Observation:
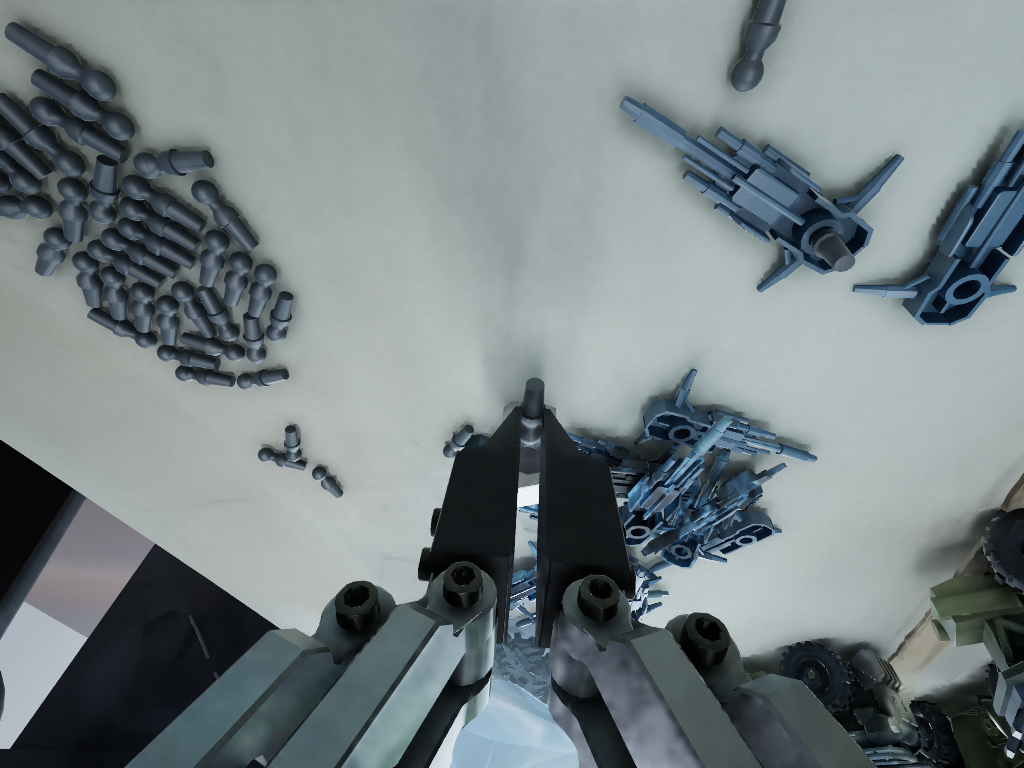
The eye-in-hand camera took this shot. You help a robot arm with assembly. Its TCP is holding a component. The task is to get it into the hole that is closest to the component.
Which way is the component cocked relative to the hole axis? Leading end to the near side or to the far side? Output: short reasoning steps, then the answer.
Leading end at [529, 438]
20 mm back along its center line: [534, 392]
If it were straight, that would be at [532, 414]
The difference has a component of 22.9 px to the far side
At about 3.69 px/mm, that's 22.9 / 3.69 = 6.2 mm
Its rear end leans asin(6.2 / 20) = 18° that way, so its leading end points to the near side
=> Near side

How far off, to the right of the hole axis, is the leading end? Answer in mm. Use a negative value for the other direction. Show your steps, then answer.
Leading end at [529, 438], hole at [529, 453]
Gap along the axis ≈ 12.4 mm
Pushed straight in, it lands at [527, 451]
Its miss has a component of 1.7 px left
Scale that way ≈ 3.23 px/mm
Offset = 1.7 / 3.23 = 0.5 mm
=> -0.5
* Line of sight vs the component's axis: 36 deg
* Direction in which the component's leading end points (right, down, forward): [-0.04, 0.67, 0.74]
